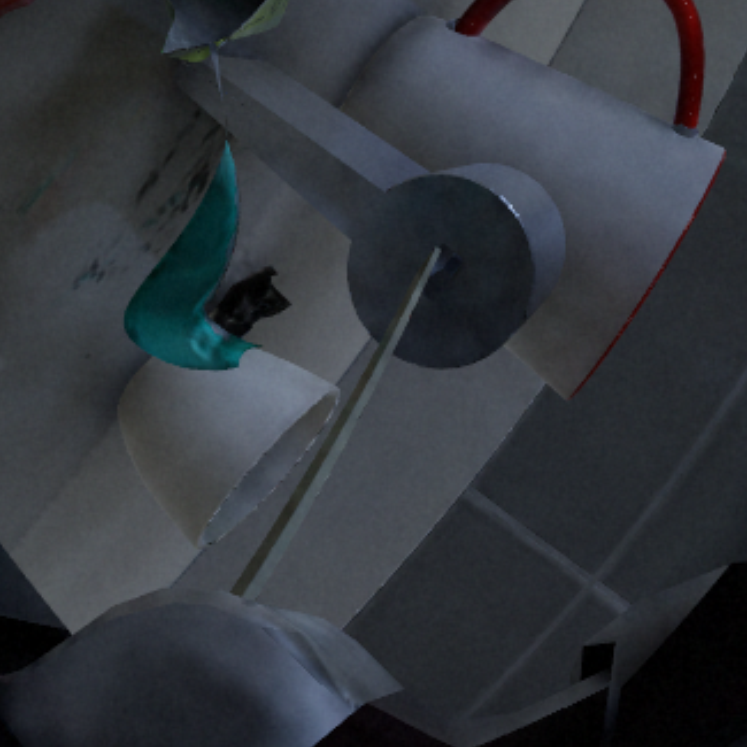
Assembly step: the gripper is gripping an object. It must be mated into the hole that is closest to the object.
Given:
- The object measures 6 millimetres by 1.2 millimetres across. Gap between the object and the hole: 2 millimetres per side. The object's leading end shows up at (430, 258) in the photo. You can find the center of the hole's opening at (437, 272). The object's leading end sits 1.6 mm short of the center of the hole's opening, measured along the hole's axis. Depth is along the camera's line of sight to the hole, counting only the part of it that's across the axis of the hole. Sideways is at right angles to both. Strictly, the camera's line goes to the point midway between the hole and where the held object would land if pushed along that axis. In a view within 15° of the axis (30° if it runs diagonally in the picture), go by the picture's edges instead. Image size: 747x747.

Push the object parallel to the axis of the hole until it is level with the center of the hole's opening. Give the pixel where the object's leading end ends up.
(432, 257)
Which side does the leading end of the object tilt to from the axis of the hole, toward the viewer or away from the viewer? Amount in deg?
Away, 4.2 degrees
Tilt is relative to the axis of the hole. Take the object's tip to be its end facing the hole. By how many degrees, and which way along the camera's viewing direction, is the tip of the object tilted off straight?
4.2° away from the camera
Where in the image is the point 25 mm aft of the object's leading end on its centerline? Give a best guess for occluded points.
(409, 301)
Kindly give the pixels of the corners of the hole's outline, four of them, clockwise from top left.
(442, 242), (464, 259), (432, 302), (411, 285)
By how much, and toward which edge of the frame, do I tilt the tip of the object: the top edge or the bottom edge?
11.1° toward the bottom edge
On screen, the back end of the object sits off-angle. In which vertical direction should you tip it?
Up
